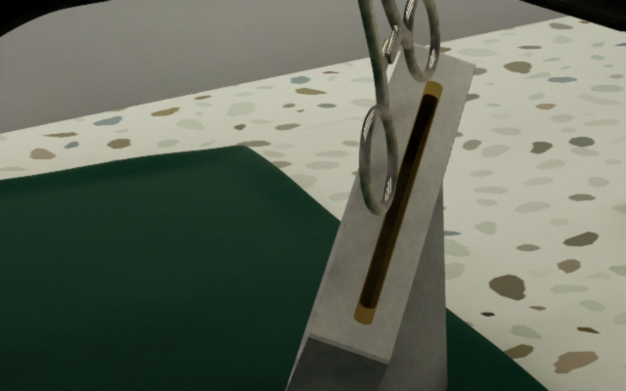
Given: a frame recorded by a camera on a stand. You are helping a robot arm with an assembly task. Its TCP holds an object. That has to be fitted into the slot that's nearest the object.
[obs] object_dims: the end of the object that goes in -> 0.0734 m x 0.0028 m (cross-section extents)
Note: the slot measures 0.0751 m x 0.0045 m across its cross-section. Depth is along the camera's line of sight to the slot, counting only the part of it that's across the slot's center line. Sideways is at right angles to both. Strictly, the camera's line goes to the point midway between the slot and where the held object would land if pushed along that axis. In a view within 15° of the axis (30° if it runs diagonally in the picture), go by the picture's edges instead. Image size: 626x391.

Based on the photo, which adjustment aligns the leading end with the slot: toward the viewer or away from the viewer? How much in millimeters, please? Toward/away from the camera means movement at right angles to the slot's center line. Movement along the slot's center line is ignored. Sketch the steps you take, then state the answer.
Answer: Leading end at (411, 133), slot at (400, 196)
Gap along the axis ≈ 20.0 mm
Pushed straight in, it lands at (394, 173)
Its miss has a component of 18.4 px away from the viewer
Scale that way ≈ 2.92 px/mm
Offset = 18.4 / 2.92 = 6.3 mm
Final answer: Toward, 6.3 mm
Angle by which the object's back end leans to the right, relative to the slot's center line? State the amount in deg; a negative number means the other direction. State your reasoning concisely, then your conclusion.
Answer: Leading end at (411, 133)
30 mm back along its center line: (388, 50)
If it were straight, that would be at (439, 67)
The difference has a component of 53.8 px to the left
At about 3.92 px/mm, that's 53.8 / 3.92 = 13.7 mm
Its back end leans asin(13.7 / 30) = 27° that way, so its leading end points to the right
Final answer: -27
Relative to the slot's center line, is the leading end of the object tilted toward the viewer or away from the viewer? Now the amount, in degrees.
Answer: Toward, 3°
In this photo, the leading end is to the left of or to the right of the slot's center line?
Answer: Left
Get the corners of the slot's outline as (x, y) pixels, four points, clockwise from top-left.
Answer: (424, 92), (439, 97), (374, 310), (358, 304)
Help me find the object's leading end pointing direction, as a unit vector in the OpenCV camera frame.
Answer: [0.23, 0.69, 0.69]
